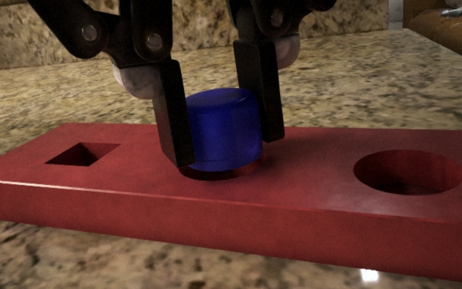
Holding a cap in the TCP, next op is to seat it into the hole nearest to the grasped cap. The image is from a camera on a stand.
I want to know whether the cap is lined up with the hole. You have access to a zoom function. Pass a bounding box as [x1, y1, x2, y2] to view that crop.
[130, 70, 290, 230]
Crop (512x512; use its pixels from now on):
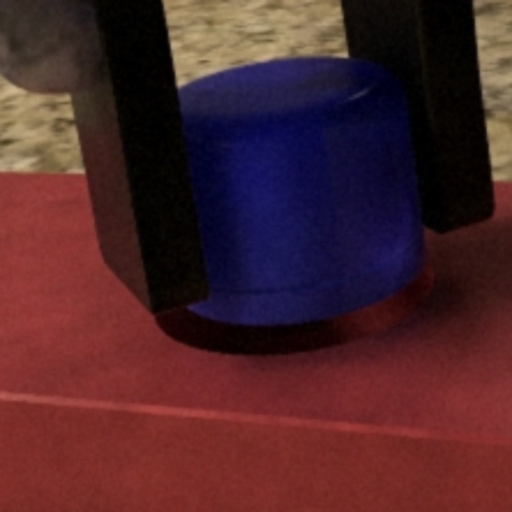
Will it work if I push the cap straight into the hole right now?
Yes. It's lined up and straight, so guide it straight in.
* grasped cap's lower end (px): x=301, y=270
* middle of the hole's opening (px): x=293, y=290
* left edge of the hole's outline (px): x=153, y=309
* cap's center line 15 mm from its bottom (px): x=283, y=153
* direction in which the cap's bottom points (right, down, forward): [0.13, 0.92, 0.37]
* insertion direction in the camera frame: [0.12, 0.92, 0.37]
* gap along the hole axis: 3.0 mm
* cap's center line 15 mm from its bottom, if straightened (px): x=285, y=153
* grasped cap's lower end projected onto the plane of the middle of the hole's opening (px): x=304, y=292
